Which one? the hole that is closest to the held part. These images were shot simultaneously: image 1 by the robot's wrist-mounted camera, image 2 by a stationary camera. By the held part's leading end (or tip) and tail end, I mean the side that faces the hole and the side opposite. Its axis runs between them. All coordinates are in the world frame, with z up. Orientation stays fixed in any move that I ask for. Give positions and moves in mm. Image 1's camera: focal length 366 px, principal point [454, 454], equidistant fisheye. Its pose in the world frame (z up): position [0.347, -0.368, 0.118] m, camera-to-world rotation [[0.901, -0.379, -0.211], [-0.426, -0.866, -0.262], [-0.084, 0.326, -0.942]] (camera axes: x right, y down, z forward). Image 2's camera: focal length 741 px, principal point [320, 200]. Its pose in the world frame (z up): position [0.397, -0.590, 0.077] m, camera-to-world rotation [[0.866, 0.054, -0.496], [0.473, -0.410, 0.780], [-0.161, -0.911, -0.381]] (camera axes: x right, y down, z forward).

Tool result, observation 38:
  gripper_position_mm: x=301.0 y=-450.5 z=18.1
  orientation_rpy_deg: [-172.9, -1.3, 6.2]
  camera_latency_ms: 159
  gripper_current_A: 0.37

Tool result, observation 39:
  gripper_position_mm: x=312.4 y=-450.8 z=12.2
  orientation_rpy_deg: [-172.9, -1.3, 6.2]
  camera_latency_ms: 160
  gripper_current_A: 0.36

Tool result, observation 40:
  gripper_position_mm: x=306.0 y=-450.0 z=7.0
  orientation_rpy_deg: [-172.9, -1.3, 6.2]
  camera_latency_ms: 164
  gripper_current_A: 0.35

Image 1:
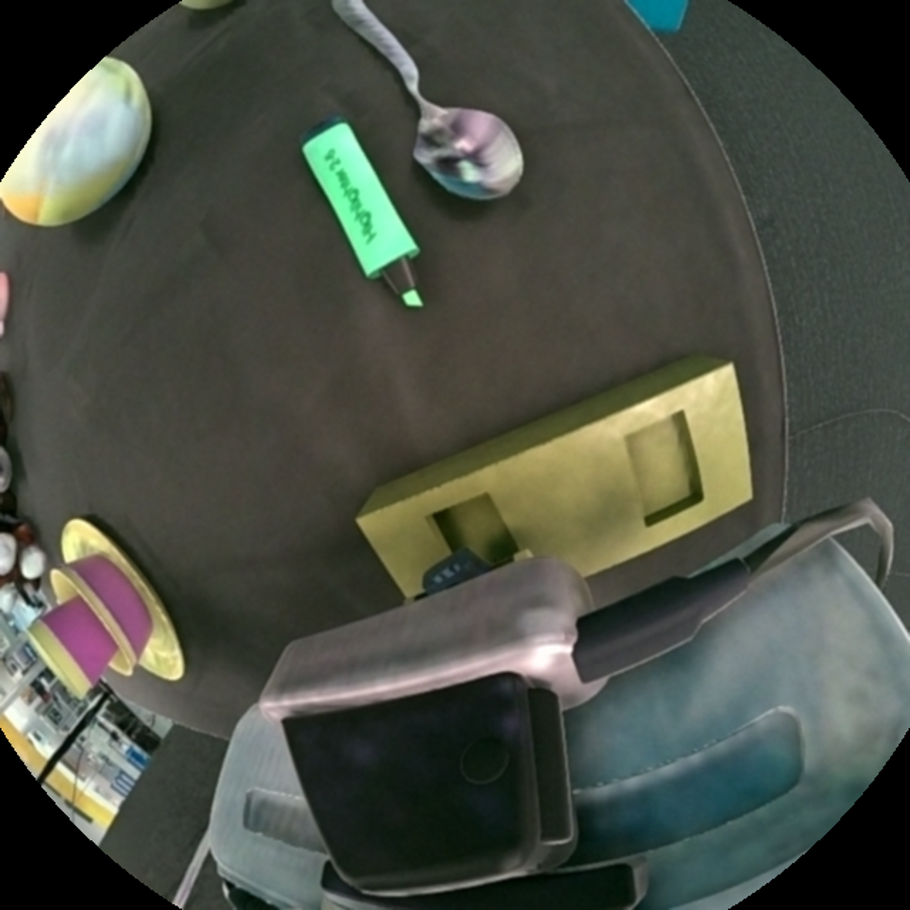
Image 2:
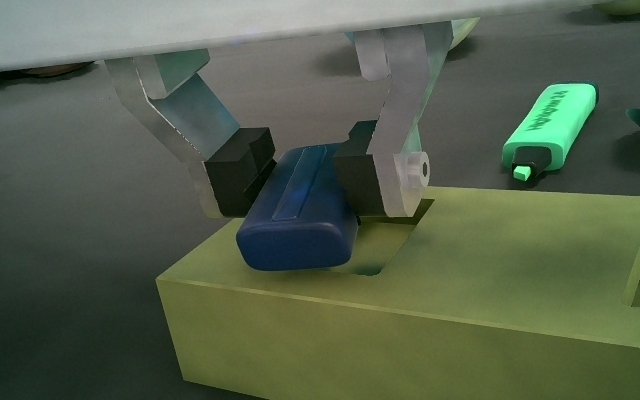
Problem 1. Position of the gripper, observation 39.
x=312.4 y=-450.8 z=12.2
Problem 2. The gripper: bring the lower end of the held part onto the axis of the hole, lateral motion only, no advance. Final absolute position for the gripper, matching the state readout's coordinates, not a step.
x=311.0 y=-438.8 z=7.0
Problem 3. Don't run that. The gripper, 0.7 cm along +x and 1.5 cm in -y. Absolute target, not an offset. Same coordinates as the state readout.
x=313.0 y=-465.0 z=7.0
